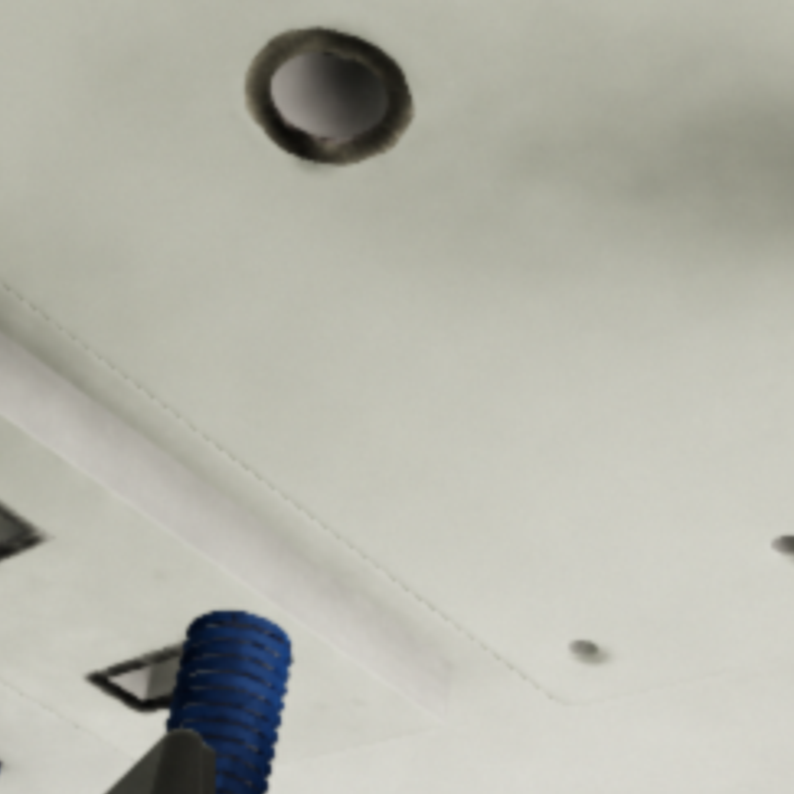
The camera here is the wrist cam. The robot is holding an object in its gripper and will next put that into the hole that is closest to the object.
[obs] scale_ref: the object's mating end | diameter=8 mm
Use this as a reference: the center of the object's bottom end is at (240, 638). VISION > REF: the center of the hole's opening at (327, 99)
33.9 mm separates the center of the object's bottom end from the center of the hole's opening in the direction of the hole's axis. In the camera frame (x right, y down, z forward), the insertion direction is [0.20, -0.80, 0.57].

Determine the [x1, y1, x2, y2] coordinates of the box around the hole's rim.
[269, 51, 387, 144]
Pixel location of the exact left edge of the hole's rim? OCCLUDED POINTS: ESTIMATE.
(269, 87)
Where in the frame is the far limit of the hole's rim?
(318, 143)
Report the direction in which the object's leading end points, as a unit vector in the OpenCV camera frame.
[0.19, -0.79, 0.58]
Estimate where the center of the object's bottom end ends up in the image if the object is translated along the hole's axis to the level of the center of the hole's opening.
(313, 298)
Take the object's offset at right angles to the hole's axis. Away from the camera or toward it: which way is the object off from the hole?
away
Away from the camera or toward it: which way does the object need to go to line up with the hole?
toward
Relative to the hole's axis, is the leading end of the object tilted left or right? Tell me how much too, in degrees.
0 deg
